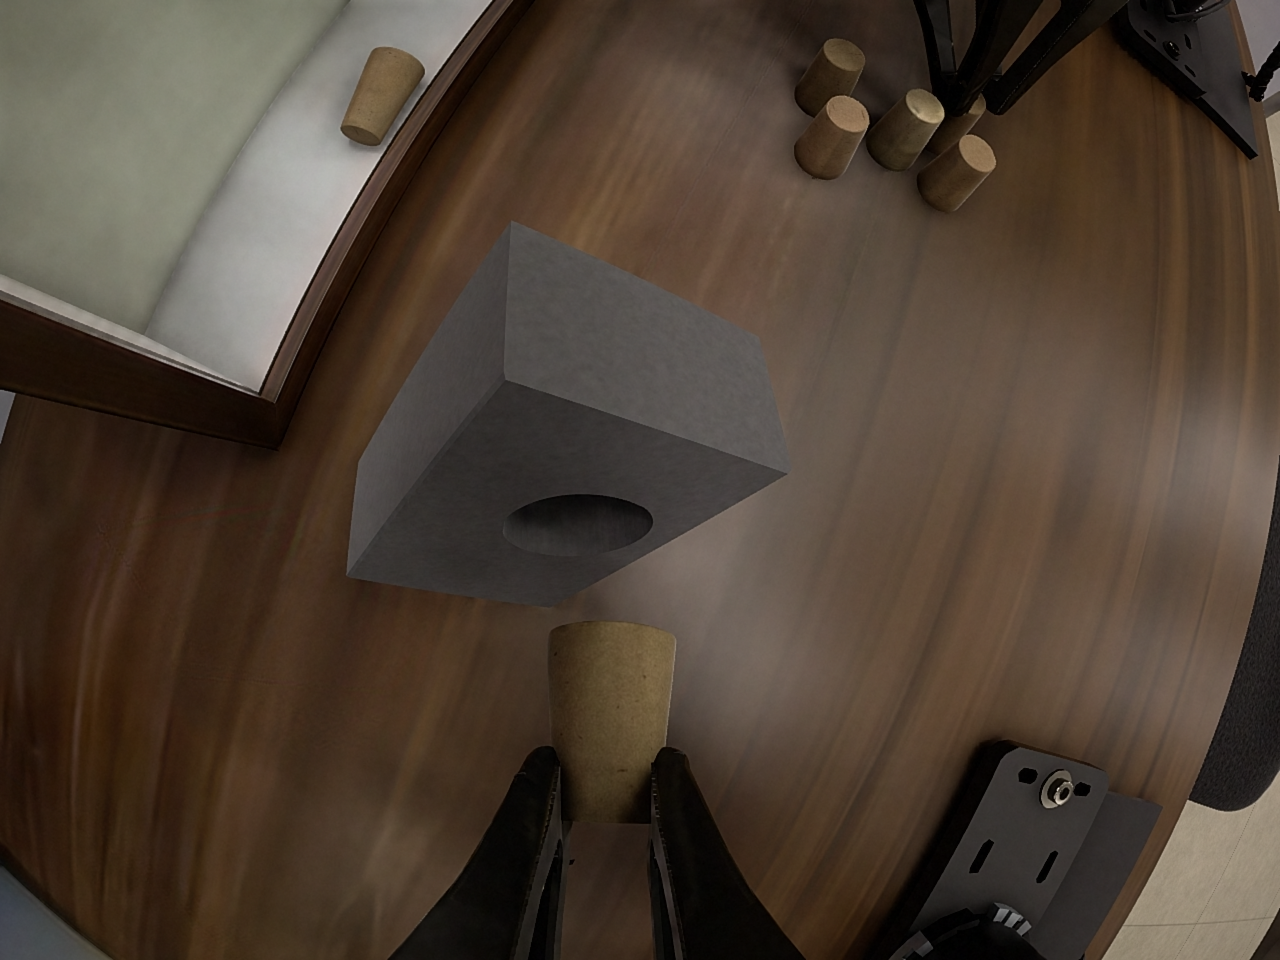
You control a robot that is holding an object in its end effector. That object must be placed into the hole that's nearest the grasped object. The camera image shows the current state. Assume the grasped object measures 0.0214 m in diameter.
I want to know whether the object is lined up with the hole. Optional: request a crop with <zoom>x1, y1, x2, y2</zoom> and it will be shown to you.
<zoom>250, 390, 730, 870</zoom>
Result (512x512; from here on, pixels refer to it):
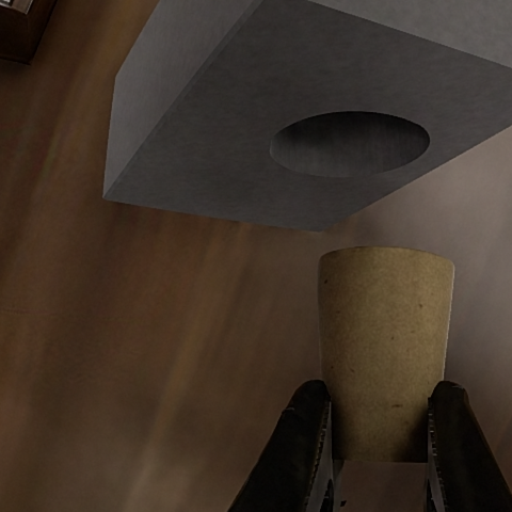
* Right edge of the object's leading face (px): (454, 267)

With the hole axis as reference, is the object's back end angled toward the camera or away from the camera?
Toward

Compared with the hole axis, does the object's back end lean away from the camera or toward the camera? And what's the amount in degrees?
Toward, 2°

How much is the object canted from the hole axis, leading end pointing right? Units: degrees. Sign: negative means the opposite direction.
+7

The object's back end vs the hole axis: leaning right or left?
Left

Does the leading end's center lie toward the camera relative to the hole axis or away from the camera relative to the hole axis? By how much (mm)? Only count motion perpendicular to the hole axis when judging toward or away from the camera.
Away, 2 mm
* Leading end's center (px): (385, 265)
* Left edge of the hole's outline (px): (269, 152)
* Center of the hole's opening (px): (349, 147)
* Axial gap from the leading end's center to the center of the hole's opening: 19 mm
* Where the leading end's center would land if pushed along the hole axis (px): (376, 151)
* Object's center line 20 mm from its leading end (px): (381, 392)
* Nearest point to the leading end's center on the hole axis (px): (357, 263)
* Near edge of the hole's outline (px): (345, 111)
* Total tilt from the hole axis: 7°
